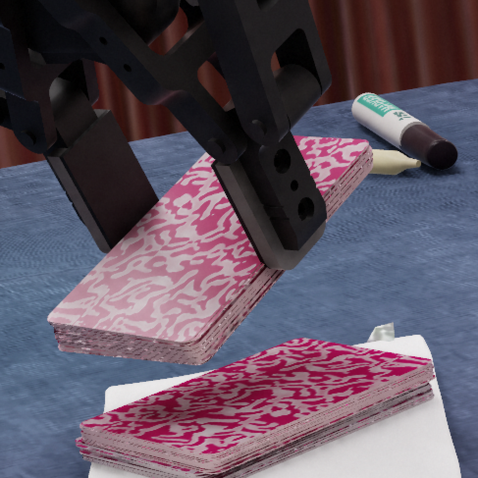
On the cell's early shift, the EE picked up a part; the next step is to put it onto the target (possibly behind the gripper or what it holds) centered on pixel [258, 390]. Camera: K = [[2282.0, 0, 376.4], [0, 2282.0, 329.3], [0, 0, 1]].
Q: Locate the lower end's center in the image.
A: (218, 257)

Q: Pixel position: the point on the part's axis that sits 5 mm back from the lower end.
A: (211, 243)

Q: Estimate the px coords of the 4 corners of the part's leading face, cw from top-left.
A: (228, 159), (379, 165), (207, 369), (54, 351)

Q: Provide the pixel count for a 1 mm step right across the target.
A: 3.6

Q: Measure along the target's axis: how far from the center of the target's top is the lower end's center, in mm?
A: 38.1 mm

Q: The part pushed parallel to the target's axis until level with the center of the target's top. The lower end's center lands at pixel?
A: (236, 387)

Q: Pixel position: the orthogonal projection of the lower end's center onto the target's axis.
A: (241, 259)

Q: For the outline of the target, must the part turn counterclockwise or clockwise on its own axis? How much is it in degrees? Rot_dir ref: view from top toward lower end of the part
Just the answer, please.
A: Clockwise, 6°

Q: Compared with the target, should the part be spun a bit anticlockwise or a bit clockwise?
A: clockwise

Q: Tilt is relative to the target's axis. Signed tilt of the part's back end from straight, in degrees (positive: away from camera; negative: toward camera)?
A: -18°

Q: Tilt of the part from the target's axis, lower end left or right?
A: Right

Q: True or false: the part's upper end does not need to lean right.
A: false

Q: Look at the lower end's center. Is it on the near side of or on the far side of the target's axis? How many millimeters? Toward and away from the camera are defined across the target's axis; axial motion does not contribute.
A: Far side, 6.0 mm

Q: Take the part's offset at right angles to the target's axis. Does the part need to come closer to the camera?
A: Yes.
